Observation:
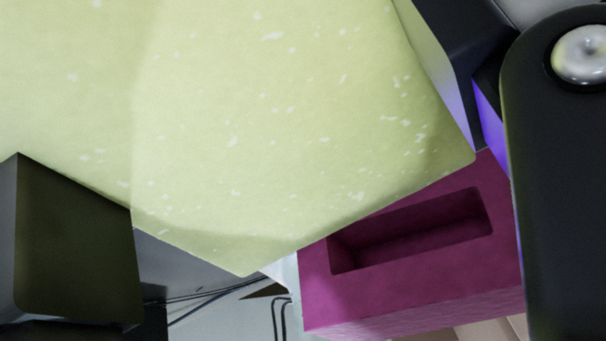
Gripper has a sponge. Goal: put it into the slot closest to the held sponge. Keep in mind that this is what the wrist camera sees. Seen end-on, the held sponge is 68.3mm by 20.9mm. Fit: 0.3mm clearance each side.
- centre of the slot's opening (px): (401, 232)
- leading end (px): (340, 194)
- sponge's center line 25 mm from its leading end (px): (296, 148)
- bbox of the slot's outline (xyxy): [324, 184, 494, 276]
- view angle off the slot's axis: 25 deg
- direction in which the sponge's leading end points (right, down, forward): [0.46, 0.45, 0.77]
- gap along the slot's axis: 0.075 m
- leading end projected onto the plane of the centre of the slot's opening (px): (415, 266)
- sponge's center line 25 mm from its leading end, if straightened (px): (295, 150)

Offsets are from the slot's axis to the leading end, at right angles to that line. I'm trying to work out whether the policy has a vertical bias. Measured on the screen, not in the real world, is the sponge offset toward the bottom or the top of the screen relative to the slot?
Bottom

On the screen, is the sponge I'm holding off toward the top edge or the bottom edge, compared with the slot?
bottom

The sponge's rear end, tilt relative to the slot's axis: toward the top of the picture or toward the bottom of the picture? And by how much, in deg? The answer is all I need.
1 deg up

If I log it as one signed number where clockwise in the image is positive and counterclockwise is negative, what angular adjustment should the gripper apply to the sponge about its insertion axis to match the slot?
11°

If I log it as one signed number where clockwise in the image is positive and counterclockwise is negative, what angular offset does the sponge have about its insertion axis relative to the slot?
-11°

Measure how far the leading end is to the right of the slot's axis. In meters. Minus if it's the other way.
0.004

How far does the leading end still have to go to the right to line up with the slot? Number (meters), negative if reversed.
-0.004

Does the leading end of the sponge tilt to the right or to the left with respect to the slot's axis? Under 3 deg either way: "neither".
neither

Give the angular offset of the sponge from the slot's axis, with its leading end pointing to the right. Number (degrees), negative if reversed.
-1
